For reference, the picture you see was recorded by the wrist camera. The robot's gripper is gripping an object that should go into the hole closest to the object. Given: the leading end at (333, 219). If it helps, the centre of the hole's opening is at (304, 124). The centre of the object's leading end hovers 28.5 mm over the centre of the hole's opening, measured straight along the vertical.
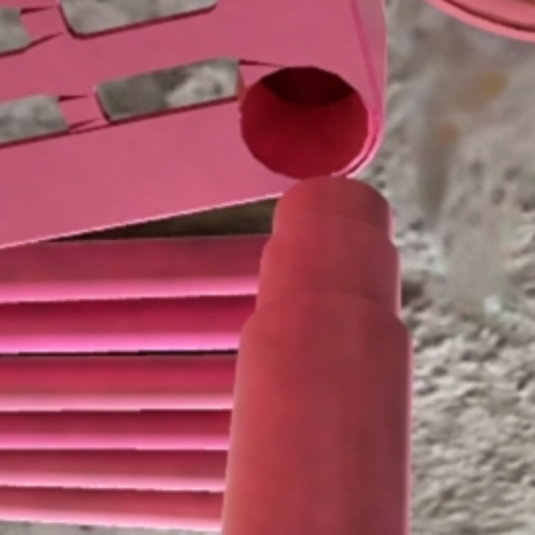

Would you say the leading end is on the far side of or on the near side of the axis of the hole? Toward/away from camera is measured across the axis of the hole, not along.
near side

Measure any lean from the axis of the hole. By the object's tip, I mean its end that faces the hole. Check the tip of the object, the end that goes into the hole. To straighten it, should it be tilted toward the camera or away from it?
Away from it

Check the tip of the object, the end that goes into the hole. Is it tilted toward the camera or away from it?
Toward the camera
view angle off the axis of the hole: 33°
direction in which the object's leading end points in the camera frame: [0.05, -0.87, 0.49]
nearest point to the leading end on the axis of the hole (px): (294, 231)
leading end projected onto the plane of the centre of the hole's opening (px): (340, 111)
